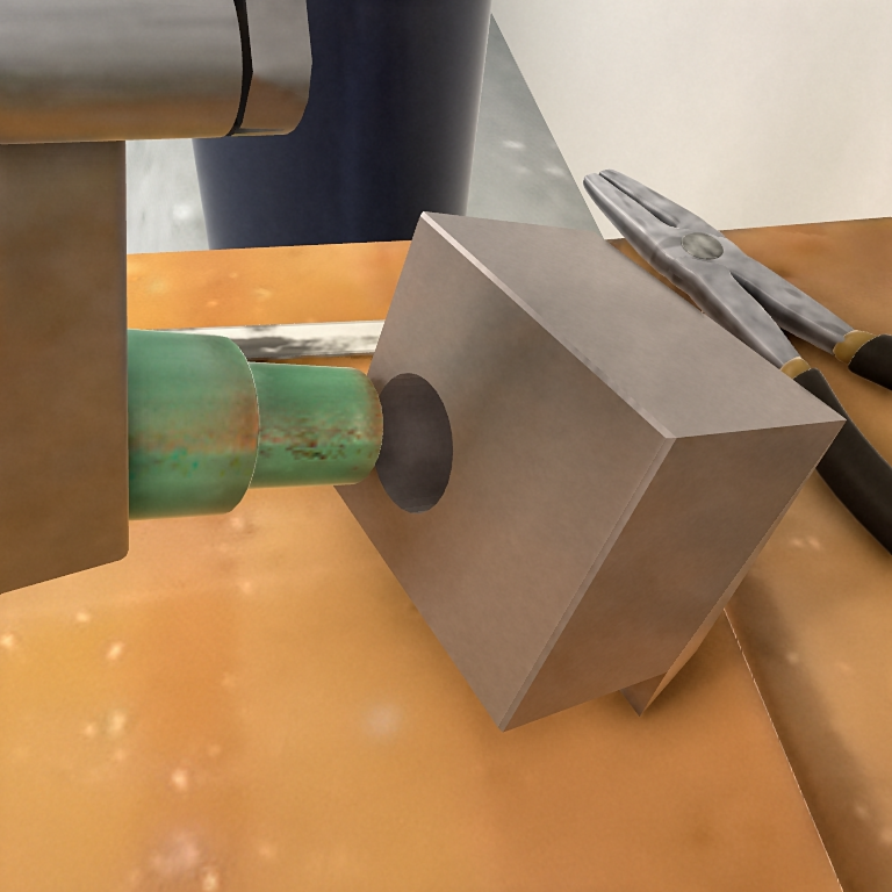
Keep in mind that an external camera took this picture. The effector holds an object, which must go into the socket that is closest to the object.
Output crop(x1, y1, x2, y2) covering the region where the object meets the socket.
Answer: crop(0, 120, 520, 640)
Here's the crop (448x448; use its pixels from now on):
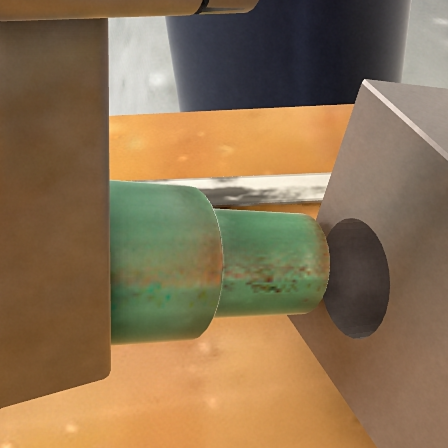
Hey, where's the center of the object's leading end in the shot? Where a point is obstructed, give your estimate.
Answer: (303, 263)
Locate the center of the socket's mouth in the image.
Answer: (352, 278)
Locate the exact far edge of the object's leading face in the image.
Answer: (276, 266)
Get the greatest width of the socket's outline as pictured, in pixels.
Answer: 121
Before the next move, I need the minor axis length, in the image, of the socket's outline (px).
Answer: 69
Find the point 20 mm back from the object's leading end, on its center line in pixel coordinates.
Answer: (210, 263)
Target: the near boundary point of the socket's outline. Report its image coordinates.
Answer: (389, 276)
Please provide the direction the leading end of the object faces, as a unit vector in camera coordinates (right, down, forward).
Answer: [0.77, -0.01, 0.64]
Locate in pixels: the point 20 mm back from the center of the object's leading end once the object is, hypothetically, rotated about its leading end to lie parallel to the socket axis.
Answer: (209, 270)
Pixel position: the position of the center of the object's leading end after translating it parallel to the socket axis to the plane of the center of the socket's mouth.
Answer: (325, 262)
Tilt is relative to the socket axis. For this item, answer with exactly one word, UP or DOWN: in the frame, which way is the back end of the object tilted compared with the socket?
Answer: UP
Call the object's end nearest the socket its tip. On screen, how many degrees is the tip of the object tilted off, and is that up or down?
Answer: 3°, down
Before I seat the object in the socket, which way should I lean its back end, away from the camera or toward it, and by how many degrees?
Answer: Away from the camera, by 2 degrees.
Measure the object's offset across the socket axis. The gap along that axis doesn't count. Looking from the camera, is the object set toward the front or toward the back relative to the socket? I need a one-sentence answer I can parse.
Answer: It is set toward the back.
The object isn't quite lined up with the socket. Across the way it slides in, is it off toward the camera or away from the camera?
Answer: away
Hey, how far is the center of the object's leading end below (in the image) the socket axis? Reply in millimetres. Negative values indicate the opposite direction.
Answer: -3.6
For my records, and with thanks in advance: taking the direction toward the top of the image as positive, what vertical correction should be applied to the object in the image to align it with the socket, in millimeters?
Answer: -3.6 mm
